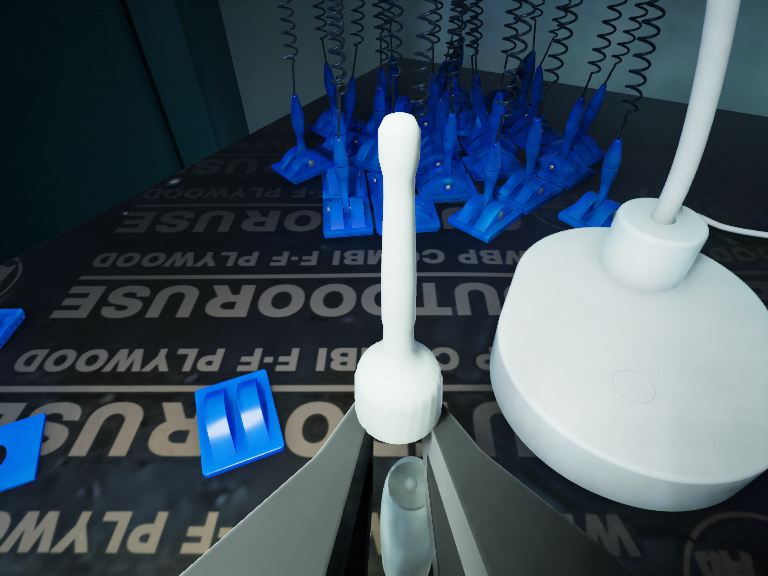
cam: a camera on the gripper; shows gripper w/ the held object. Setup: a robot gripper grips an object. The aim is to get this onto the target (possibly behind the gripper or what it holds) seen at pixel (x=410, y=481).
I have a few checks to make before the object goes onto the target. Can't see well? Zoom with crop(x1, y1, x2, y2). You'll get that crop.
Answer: crop(260, 220, 570, 530)
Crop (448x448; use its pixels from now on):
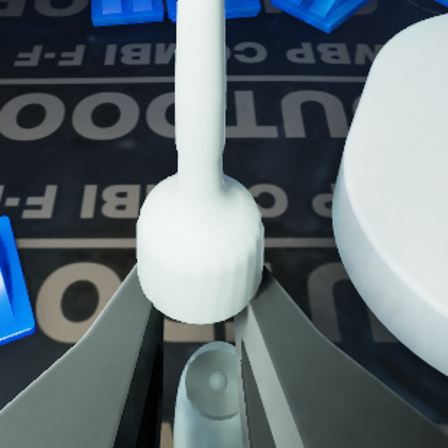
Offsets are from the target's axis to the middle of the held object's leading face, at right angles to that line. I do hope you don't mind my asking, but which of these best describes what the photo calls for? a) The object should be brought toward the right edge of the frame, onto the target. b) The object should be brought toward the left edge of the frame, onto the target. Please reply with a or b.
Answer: a
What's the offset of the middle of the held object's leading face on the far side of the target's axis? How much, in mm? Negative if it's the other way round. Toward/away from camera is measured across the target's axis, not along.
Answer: -5
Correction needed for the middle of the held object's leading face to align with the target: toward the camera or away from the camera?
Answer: away
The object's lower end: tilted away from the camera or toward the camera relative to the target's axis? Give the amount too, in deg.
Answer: toward, 2°
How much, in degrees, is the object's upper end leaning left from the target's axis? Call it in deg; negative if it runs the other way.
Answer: 0
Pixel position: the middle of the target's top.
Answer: x=218, y=378
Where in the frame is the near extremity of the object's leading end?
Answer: x=196, y=325
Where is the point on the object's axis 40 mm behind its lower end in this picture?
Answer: x=200, y=46
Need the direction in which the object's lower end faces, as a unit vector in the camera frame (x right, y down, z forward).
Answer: [0.02, 0.75, 0.66]
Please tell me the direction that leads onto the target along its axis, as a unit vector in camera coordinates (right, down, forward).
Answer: [0.02, 0.73, 0.69]
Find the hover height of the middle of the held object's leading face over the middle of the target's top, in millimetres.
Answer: 48 mm
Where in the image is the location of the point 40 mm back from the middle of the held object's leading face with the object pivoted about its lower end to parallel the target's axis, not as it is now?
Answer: x=201, y=53
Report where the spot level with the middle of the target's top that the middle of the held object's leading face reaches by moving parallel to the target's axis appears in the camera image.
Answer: x=198, y=400
